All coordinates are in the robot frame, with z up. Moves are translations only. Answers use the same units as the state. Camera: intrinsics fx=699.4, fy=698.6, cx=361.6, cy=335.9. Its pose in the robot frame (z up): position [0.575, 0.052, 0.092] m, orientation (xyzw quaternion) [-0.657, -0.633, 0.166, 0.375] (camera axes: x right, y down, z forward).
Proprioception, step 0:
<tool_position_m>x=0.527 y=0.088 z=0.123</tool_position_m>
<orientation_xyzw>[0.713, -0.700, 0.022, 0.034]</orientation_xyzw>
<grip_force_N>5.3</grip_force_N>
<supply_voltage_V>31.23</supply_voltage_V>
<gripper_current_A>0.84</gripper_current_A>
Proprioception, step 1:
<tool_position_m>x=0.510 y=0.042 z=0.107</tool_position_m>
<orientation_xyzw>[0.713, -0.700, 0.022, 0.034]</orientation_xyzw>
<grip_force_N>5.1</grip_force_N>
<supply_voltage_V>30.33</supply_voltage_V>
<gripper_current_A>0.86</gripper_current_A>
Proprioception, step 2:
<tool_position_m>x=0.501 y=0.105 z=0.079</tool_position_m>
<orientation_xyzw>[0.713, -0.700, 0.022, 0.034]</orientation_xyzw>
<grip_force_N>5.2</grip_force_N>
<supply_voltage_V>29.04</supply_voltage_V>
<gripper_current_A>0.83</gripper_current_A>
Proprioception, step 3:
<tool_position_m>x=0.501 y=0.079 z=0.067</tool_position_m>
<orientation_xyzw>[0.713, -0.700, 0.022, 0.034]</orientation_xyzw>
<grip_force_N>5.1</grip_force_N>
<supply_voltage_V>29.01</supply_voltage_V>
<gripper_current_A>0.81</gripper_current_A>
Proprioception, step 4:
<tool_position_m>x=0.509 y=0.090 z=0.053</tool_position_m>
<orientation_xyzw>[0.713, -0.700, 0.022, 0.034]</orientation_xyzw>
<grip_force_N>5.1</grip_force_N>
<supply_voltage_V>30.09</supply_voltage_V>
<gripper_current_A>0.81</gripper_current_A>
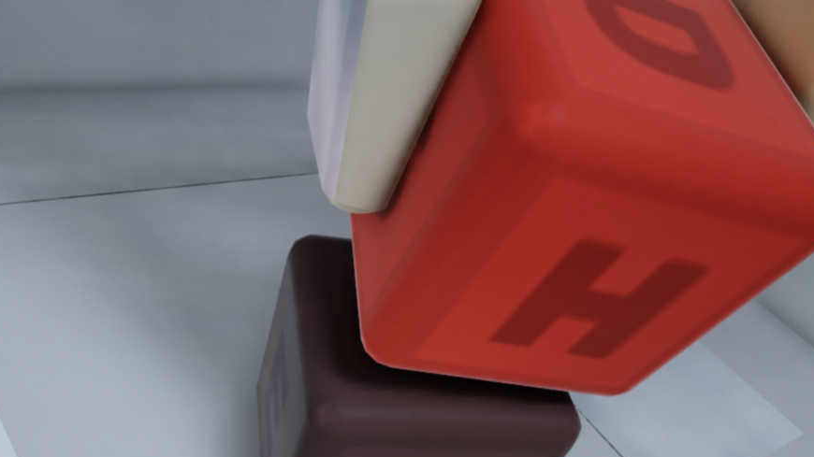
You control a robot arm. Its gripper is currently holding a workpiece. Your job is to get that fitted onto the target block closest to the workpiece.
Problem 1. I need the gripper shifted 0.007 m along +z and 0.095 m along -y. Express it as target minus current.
x=0.000 y=-0.095 z=0.007
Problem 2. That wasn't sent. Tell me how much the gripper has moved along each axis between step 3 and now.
x=0.008 y=0.011 z=-0.014
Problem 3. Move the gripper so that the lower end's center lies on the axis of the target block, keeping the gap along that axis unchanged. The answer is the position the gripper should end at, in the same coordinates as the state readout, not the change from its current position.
x=0.511 y=0.086 z=0.053
